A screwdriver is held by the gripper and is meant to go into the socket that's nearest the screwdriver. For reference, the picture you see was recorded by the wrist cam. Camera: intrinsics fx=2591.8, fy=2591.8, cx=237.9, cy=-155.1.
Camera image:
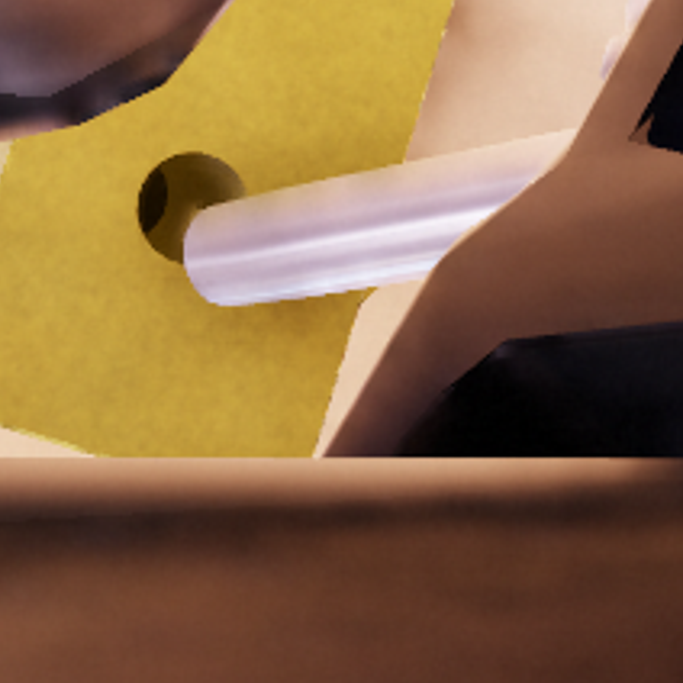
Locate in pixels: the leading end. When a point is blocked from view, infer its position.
[223, 255]
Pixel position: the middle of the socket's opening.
[193, 208]
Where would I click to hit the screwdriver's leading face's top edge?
[218, 203]
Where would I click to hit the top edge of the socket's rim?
[193, 150]
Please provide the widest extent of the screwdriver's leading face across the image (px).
103
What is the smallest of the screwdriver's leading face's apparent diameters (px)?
80
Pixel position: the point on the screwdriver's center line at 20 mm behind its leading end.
[398, 223]
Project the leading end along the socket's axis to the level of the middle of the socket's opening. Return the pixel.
[192, 246]
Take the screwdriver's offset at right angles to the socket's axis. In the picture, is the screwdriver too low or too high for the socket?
It's too low in the picture.
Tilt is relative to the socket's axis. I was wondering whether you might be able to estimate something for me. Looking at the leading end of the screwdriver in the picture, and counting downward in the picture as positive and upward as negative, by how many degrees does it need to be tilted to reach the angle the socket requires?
-9.0°
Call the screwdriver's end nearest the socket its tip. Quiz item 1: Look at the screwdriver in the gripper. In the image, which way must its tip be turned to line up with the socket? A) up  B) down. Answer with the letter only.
A
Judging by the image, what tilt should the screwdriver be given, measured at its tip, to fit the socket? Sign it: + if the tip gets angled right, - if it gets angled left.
24.9°
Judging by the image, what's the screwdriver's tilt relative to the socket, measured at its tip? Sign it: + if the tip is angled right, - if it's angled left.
-24.9°
